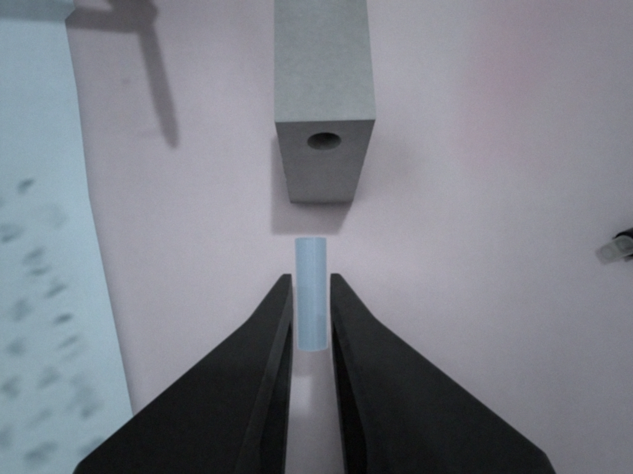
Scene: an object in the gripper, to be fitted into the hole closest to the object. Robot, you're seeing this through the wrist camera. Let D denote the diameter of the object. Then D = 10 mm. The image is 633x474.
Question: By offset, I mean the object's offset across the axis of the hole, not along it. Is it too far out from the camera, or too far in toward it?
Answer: Too far out from the camera, 8.8 mm.
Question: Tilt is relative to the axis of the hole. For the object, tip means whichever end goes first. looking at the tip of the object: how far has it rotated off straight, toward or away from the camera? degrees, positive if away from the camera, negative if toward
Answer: -10°
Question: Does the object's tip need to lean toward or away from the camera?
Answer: It needs to lean away from the camera.
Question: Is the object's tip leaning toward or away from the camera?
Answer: It's leaning toward the camera.
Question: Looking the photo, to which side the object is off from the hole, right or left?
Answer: Left
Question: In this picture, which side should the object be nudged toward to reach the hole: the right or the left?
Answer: It should be nudged toward the right.
